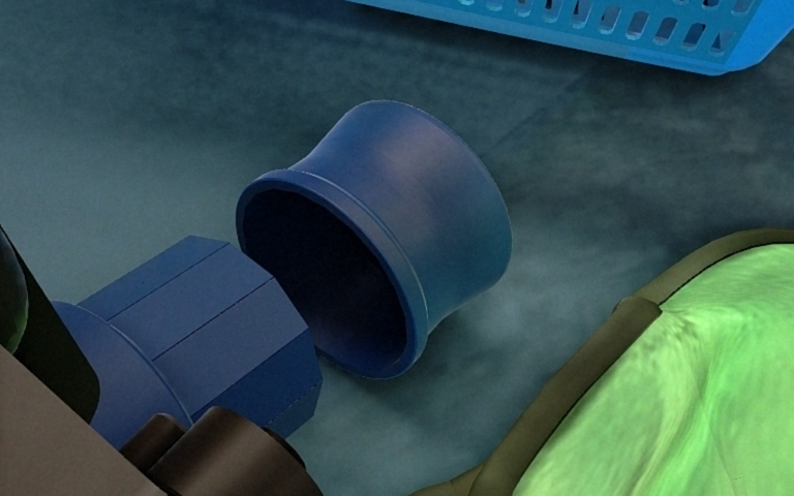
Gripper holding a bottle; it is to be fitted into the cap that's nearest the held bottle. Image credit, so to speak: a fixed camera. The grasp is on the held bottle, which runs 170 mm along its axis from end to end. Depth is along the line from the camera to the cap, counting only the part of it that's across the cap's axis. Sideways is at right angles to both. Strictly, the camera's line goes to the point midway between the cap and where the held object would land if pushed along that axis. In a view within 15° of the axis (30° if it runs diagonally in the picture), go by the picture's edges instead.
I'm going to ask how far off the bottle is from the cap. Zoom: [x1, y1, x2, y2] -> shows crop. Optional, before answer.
[80, 60, 490, 470]
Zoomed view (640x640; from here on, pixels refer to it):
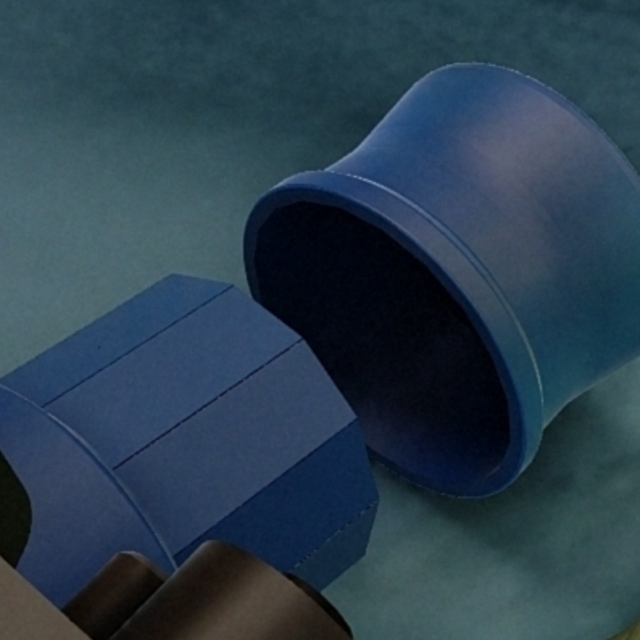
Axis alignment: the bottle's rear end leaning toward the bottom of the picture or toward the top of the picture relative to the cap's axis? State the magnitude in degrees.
up, 4°
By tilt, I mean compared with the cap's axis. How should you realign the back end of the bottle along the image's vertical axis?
Tilt it down
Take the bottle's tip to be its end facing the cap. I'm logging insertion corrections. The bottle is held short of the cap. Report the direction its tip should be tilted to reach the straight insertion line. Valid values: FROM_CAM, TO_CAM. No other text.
TO_CAM
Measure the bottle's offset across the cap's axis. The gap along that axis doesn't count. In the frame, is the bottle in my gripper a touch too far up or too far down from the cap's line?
up
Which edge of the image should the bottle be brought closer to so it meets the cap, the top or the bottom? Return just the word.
bottom
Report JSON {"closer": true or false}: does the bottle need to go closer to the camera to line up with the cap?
{"closer": true}
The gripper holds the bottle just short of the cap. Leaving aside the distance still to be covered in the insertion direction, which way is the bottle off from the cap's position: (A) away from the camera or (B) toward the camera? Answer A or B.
A
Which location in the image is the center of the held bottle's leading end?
[248, 427]
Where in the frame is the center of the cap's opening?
[377, 348]
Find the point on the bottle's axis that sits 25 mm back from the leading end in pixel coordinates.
[91, 538]
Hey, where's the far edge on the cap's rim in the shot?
[317, 397]
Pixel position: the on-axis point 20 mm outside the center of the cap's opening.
[266, 442]
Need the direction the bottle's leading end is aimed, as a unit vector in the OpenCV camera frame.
[0.61, -0.45, 0.65]
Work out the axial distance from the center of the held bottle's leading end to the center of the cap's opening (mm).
20.0 mm
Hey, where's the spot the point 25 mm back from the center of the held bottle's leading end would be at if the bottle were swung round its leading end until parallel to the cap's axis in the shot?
[91, 557]
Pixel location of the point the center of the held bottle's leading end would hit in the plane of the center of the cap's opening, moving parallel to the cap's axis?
[359, 334]
